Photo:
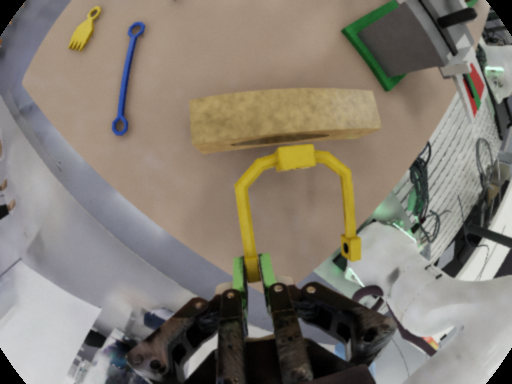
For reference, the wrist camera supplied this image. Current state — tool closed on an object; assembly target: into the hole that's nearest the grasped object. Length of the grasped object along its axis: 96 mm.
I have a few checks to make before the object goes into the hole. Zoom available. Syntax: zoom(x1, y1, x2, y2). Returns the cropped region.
zoom(130, 70, 390, 330)
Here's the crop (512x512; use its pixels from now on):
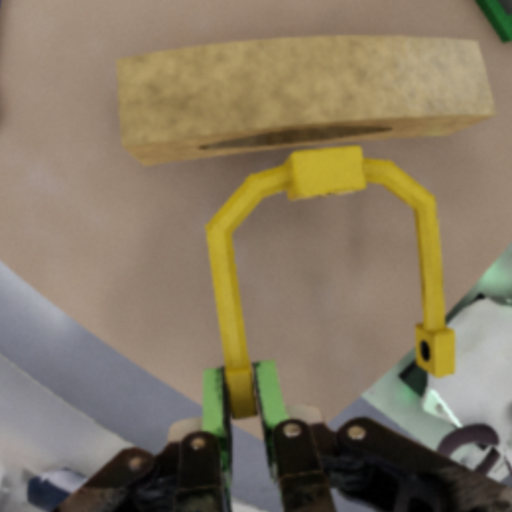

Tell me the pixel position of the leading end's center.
(319, 153)

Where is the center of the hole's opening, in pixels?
(299, 136)

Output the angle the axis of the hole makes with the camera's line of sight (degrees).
78 deg

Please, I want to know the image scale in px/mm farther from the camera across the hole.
0.5

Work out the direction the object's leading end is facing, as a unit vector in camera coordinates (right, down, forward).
[-0.13, -0.99, -0.04]

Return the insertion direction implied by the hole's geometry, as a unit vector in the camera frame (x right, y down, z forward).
[-0.13, -0.99, -0.02]

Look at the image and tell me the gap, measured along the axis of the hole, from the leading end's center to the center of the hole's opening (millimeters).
10.5 mm

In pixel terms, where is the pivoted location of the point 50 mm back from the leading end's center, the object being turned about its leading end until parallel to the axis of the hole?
(336, 282)

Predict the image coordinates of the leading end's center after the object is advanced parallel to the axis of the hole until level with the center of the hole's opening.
(315, 127)

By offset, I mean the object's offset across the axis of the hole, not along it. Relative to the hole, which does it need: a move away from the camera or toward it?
away

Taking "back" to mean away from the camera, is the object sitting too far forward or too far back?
too far forward
